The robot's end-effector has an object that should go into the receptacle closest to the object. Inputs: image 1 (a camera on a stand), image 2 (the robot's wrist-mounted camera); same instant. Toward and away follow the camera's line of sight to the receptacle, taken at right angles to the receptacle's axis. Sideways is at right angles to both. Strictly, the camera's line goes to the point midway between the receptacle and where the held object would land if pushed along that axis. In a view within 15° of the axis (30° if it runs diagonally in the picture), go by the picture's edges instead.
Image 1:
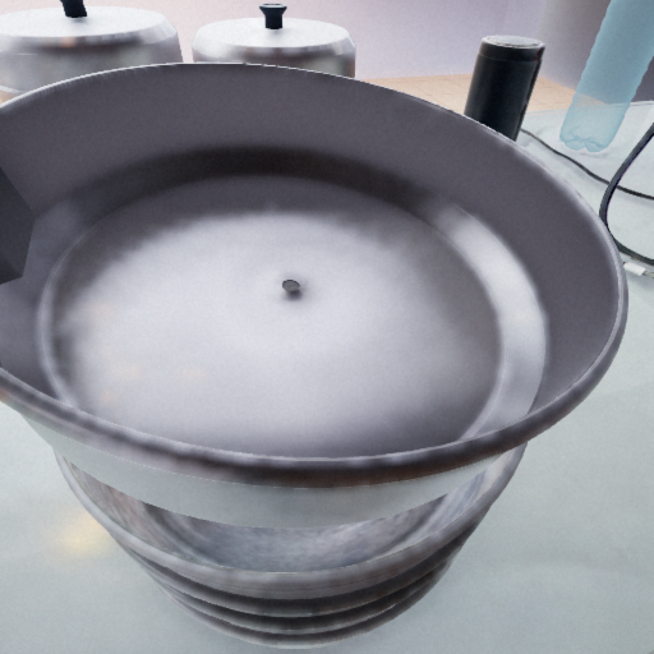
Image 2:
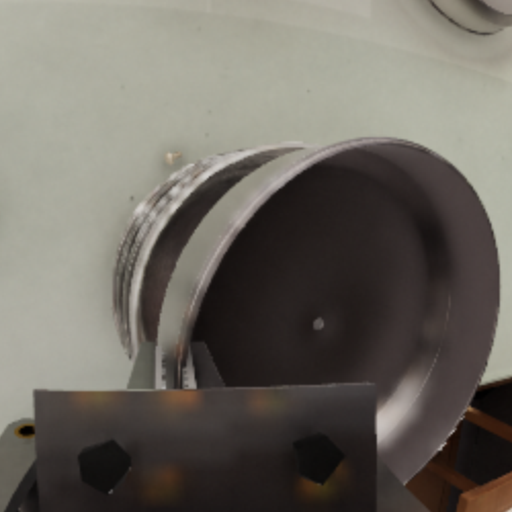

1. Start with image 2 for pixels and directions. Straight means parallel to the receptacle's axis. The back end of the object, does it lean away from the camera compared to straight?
Yes

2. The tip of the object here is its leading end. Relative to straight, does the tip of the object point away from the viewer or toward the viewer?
toward

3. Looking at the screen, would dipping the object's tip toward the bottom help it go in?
Yes

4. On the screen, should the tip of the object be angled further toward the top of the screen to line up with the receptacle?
No

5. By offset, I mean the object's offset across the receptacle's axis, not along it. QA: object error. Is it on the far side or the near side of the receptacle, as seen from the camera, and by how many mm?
Near side, 2.0 mm
